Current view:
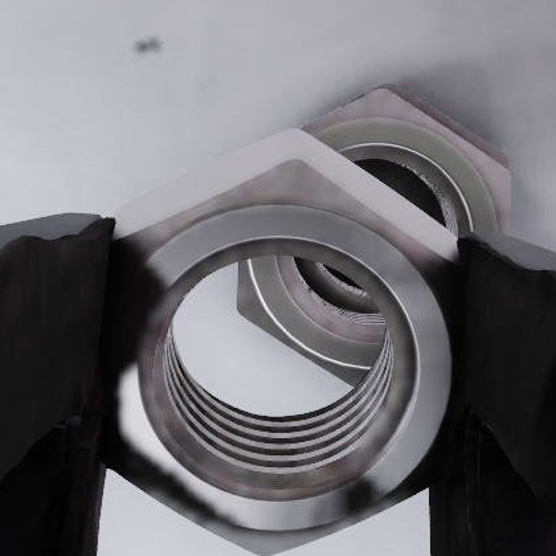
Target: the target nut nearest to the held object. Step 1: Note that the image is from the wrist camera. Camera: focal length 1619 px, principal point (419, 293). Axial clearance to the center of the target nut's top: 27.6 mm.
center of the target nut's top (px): (373, 241)
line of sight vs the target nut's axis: 4 deg
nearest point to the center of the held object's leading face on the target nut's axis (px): (395, 263)
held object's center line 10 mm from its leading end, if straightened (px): (279, 328)
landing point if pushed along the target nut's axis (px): (281, 281)

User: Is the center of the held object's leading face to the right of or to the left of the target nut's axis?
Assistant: left

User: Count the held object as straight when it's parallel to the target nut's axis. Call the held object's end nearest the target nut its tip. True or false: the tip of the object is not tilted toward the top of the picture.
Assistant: False

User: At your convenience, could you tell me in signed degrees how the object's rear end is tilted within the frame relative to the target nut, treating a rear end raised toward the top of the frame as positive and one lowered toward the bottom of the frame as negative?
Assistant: -12°

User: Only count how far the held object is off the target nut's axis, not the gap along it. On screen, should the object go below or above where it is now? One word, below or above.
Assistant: above

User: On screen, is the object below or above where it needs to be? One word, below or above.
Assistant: below
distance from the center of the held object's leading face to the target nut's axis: 9 mm
